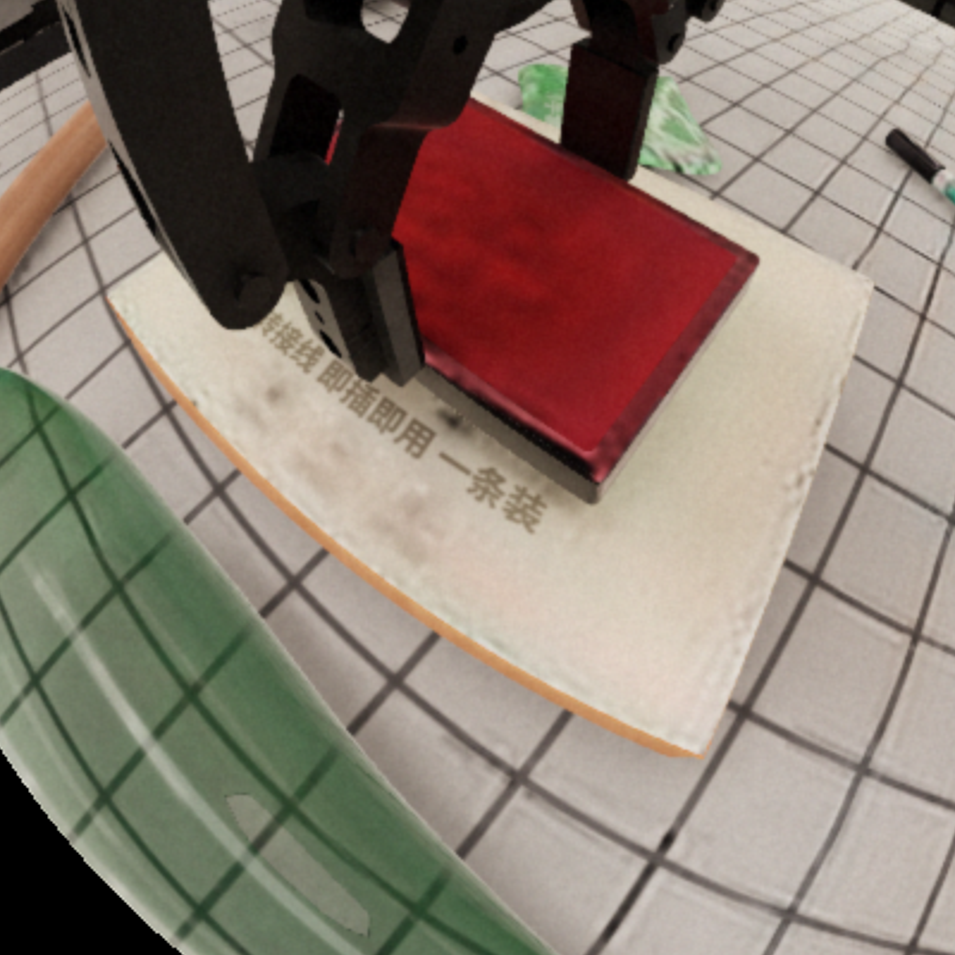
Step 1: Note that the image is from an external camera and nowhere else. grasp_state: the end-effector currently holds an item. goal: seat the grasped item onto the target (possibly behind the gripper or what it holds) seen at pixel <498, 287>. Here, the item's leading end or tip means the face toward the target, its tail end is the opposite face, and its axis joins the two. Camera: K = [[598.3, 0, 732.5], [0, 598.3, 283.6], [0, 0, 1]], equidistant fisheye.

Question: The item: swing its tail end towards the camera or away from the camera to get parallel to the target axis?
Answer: away
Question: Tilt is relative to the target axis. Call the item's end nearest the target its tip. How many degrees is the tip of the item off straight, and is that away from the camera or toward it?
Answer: 4°, away from the camera
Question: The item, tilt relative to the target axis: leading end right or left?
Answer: right
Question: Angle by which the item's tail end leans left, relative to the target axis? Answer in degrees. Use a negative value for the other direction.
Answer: 2
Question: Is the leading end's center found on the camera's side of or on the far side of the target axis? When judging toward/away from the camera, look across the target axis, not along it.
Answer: camera's side
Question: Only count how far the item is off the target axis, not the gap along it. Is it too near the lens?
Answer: Yes
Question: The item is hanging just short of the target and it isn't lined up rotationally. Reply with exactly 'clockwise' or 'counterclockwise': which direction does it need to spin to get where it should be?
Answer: counterclockwise
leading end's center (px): (479, 257)
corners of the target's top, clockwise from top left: (104, 296), (441, 75), (877, 280), (708, 762)
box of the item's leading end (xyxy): [245, 107, 748, 512]
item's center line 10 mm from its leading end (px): (478, 229)
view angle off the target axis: 43°
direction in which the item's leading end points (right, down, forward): [-0.27, 0.64, 0.72]
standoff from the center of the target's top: 18.9 mm
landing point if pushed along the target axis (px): (480, 307)
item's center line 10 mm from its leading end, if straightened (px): (480, 227)
